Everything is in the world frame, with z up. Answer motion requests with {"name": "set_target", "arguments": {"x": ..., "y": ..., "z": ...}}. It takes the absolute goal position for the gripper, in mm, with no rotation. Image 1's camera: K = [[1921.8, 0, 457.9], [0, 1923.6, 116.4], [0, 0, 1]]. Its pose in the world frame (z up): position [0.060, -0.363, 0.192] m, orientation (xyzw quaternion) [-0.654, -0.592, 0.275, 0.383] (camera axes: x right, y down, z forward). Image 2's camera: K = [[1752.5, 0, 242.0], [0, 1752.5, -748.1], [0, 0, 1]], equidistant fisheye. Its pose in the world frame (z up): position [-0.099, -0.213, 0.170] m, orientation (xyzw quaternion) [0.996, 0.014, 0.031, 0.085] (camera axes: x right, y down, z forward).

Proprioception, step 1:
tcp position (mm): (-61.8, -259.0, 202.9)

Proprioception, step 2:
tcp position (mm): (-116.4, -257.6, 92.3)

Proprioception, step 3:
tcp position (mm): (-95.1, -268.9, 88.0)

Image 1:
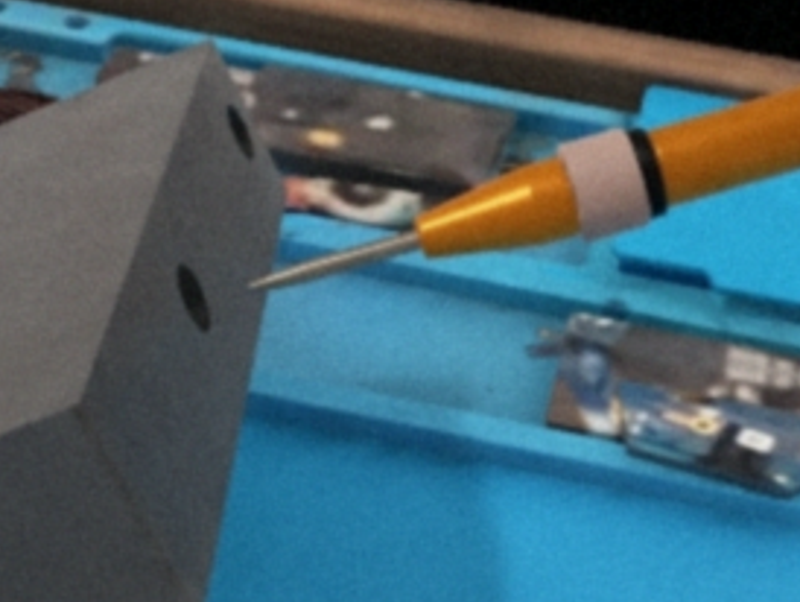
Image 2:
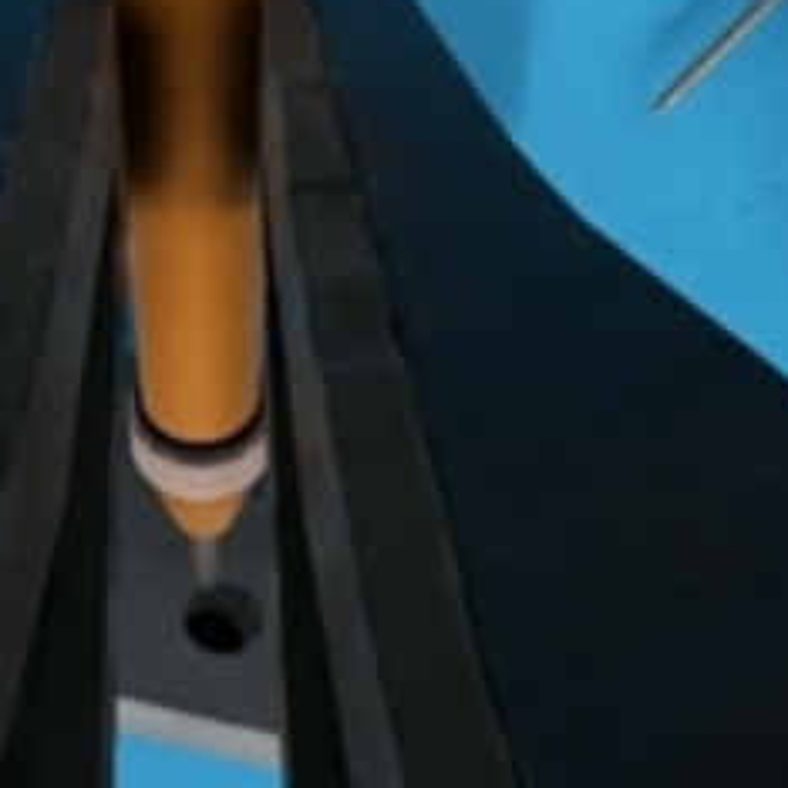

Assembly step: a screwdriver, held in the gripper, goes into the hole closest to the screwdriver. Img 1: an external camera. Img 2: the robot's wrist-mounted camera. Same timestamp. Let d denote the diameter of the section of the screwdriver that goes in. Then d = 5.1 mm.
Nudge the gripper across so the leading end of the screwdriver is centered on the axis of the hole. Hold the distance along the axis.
{"name": "set_target", "arguments": {"x": -93.3, "y": -270.3, "z": 90.5}}
